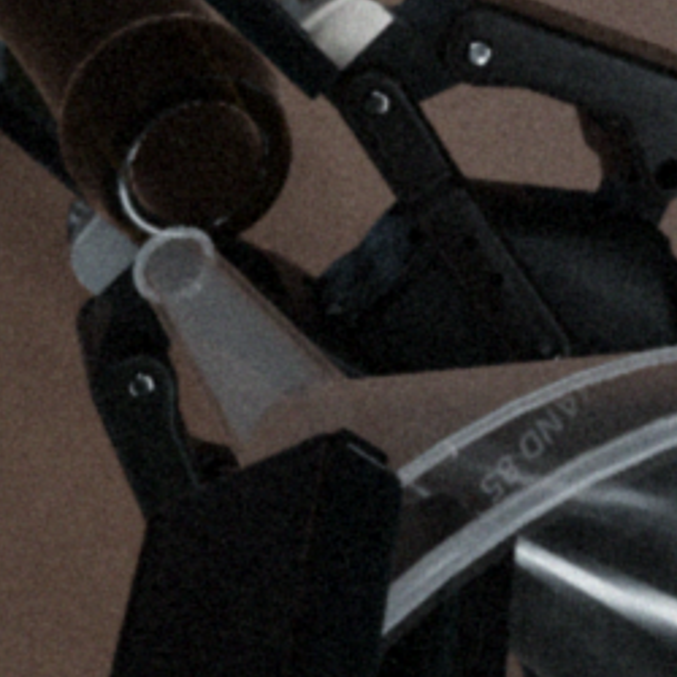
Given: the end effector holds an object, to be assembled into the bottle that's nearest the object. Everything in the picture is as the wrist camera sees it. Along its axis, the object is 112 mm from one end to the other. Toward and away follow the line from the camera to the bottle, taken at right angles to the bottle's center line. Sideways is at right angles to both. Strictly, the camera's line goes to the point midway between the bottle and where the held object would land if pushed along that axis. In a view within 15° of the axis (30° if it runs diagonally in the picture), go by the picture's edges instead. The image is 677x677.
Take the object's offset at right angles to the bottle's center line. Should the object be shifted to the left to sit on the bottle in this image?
No

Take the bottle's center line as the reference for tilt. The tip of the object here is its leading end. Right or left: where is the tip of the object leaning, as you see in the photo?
left

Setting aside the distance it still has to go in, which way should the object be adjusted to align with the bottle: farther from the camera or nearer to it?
Nearer

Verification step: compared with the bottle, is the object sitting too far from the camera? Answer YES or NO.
YES
